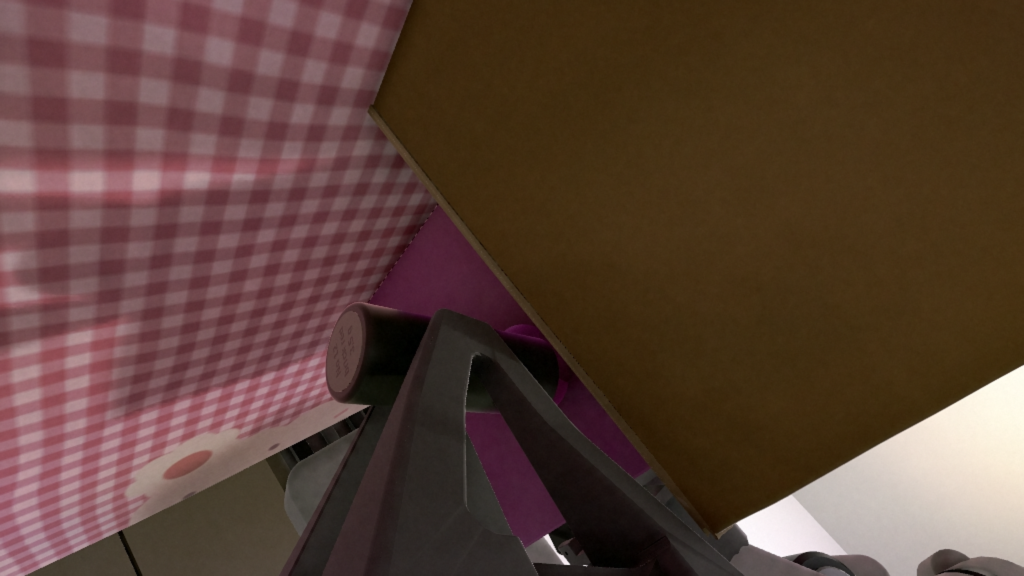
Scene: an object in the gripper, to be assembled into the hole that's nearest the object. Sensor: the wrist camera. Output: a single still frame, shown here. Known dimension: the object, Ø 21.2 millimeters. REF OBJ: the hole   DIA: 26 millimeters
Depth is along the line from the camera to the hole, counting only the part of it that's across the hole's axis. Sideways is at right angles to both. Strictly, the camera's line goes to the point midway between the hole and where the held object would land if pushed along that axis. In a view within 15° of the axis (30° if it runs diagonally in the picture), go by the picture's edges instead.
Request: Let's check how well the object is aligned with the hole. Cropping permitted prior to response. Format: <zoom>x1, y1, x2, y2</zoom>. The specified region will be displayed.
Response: <zoom>340, 226, 690, 576</zoom>
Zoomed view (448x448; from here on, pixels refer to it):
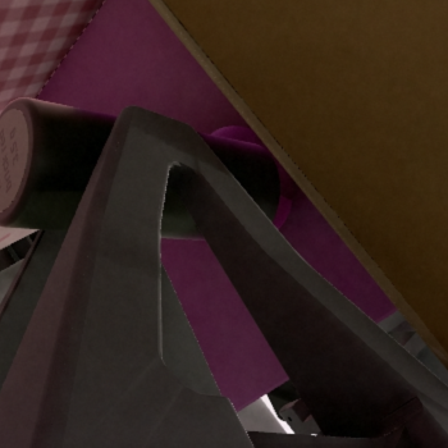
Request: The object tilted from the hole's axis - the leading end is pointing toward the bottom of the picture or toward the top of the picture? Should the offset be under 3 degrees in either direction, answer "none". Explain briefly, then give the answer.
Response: Leading end at (244, 192)
50 mm back along its center line: (24, 162)
If it were straight, that would be at (71, 285)
The difference has a component of 134.3 px toward the top of the picture
At about 6.33 px/mm, that's 134.3 / 6.33 = 21.2 mm
Its back end leans asin(21.2 / 50) = 25° that way, so its leading end points toward the bottom of the picture
So: down
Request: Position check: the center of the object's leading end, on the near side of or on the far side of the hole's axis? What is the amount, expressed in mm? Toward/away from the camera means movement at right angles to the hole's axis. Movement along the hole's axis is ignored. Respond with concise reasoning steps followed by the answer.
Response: Leading end at (244, 192), hole at (240, 183)
Gap along the axis ≈ 5.4 mm
Pushed straight in, it lands at (257, 185)
Its miss has a component of 13.4 px to the near side
Scale that way ≈ 3.66 px/mm
Offset = 13.4 / 3.66 = 3.7 mm
So: 3.7 mm to the near side
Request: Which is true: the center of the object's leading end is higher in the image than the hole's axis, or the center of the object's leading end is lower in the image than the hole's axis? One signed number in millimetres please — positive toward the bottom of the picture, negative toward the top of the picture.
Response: 2.1
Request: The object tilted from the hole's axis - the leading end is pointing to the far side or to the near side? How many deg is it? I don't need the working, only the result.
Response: 5 degrees to the near side
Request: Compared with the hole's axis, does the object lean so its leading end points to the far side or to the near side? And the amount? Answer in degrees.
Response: 5 degrees to the near side
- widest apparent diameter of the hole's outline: 117 px
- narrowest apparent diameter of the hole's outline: 93 px
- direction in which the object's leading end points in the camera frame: [0.75, 0.21, 0.63]
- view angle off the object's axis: 47 degrees
